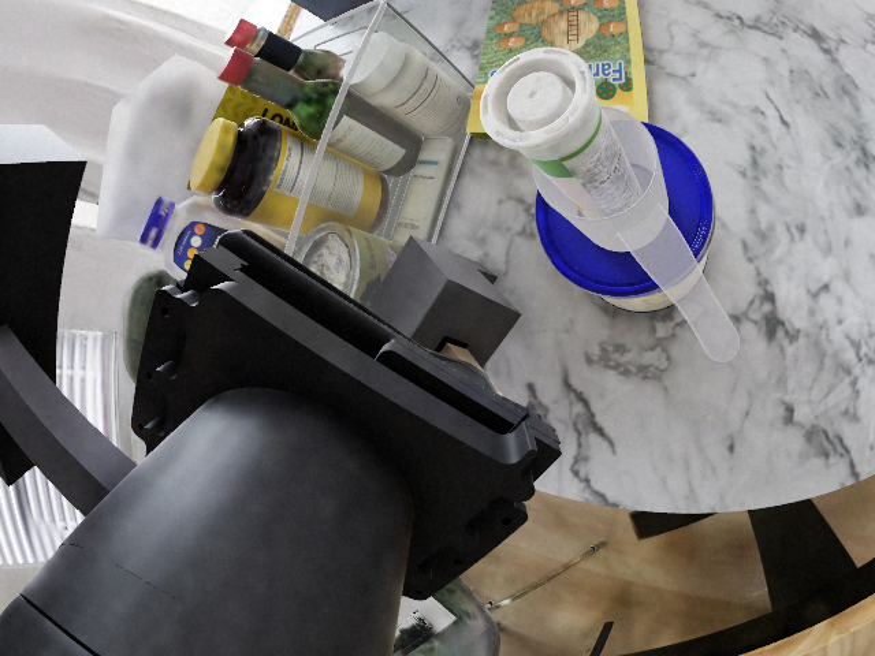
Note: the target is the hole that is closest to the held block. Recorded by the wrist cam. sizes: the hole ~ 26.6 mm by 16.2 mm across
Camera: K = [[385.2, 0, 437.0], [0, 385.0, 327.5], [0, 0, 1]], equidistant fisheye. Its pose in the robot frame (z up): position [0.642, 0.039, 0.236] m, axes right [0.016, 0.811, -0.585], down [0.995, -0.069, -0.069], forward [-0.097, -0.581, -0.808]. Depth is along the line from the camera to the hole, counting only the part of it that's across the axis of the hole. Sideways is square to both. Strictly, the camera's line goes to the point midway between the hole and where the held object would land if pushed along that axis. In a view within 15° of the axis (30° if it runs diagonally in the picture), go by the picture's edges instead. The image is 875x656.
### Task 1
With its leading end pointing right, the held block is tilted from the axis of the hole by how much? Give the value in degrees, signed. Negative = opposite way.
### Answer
-2

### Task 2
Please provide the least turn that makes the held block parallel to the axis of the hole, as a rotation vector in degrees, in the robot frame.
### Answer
[3, -2, 0]

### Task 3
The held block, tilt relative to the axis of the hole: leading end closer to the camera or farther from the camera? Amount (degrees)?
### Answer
Closer, 3°

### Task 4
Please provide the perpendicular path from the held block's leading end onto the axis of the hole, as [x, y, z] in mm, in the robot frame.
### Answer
[-1.3, 0.7, 0.9]

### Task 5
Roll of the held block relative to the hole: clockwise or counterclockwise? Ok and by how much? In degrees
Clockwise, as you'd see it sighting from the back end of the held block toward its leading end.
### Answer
Clockwise, 1°

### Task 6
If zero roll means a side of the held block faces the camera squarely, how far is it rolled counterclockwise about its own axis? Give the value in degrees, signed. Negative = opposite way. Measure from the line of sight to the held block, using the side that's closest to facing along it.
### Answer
30

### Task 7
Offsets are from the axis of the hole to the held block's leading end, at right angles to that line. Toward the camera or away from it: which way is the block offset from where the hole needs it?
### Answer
Away

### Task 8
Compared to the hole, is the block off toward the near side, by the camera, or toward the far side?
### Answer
Toward the far side, 1.6 mm.
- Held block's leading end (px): [443, 364]
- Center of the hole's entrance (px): [442, 360]
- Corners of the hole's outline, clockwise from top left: [444, 335], [469, 344], [441, 382], [416, 376]
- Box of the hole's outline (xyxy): [416, 335, 469, 382]
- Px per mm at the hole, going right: 2.0
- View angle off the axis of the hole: 45°
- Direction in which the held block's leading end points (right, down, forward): [-0.40, -0.55, 0.73]
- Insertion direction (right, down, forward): [-0.35, -0.54, 0.76]
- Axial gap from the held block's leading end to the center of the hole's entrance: 1.5 mm
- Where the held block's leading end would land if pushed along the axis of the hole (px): [442, 362]
